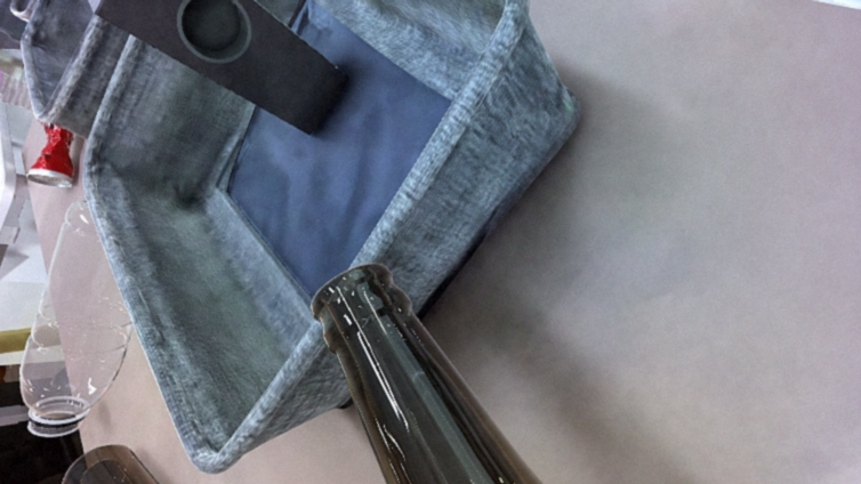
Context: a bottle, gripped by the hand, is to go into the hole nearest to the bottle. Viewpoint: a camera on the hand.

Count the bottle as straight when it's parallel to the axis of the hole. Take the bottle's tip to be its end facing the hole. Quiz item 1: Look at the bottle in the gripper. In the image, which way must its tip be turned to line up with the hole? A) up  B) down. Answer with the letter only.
B

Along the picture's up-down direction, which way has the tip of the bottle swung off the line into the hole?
Upward

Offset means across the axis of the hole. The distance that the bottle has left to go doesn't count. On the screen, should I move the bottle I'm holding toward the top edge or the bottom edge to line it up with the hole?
top

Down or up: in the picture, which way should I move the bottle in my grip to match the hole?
up

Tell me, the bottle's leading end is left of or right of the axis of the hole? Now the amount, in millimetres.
left, 17.8 mm

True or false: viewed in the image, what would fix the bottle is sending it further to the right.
True
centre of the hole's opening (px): (216, 28)
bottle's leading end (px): (348, 285)
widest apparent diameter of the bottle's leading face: 87 px
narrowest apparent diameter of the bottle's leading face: 30 px
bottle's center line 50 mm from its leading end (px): (437, 443)
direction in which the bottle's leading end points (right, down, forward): [-0.52, -0.78, 0.33]
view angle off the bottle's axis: 70°
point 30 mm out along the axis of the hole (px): (234, 50)
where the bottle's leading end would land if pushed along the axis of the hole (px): (188, 52)
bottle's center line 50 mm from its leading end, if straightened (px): (449, 432)
